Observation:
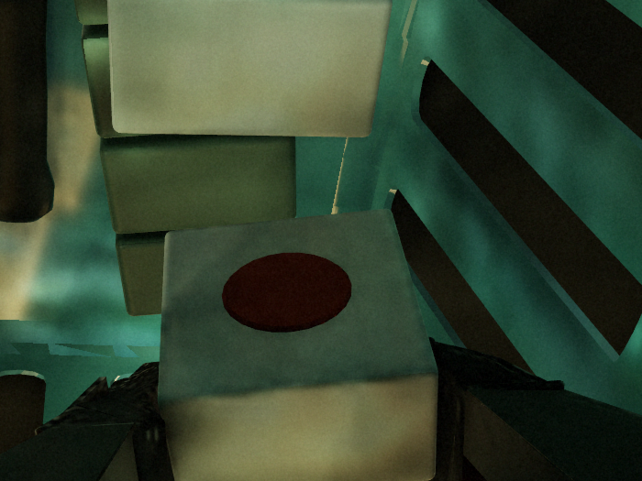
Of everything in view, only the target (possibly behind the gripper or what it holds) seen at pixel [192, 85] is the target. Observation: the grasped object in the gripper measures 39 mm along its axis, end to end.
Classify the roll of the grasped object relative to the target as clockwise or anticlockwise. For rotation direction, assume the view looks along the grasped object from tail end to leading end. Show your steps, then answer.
Across its leading end, its midline runs from x=173, y=281 to x=392, y=259
Matched to the target, that would run from x=172, y=276 to x=392, y=264
So it's rolled about 3° anticlockwise
=> Anticlockwise
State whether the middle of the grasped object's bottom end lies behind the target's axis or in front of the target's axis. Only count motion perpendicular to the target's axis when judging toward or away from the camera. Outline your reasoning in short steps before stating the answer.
Leading end at x=282, y=270, target at x=192, y=85
Gap along the axis ≈ 32.4 mm
Pushed straight on, it lands at x=265, y=159
Its miss has a component of 82.2 px away from the viewer
Scale that way ≈ 4.95 px/mm
Offset = 82.2 / 4.95 = 16.6 mm
=> Behind
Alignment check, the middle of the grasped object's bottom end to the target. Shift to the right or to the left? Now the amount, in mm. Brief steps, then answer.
Leading end at x=282, y=270, target at x=192, y=85
Gap along the axis ≈ 32.4 mm
Pushed straight on, it lands at x=265, y=159
Its miss has a component of 63.8 px to the right
Scale that way ≈ 5.63 px/mm
Offset = 63.8 / 5.63 = 11.3 mm
=> Left, 11.3 mm
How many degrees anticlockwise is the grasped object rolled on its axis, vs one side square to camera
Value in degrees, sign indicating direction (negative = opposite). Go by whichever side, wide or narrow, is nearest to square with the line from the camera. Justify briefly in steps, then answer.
Across its leading end, its midline runs from x=173, y=281 to x=392, y=259
Square to the camera, that would run from x=173, y=283 to x=392, y=257
So it's rolled about 1° clockwise
=> -1
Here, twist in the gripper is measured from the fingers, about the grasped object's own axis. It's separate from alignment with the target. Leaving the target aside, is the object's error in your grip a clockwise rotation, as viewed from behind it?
No
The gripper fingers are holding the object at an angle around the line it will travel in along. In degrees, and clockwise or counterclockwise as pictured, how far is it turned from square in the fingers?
2 degrees, counterclockwise
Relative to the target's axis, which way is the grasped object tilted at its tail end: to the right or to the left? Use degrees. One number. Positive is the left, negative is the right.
1
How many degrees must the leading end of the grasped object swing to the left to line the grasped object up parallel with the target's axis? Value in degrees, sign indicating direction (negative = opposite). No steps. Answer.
1
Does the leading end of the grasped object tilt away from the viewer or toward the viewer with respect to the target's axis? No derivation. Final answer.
Away
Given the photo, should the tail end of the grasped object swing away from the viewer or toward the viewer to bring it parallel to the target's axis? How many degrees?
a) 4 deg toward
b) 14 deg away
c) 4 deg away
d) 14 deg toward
c
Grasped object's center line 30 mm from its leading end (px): x=297, y=396
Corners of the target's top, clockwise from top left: x=78, y=37, x=295, y=23, x=296, y=128, x=96, y=142
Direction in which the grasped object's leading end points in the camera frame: [-0.06, -0.63, 0.78]
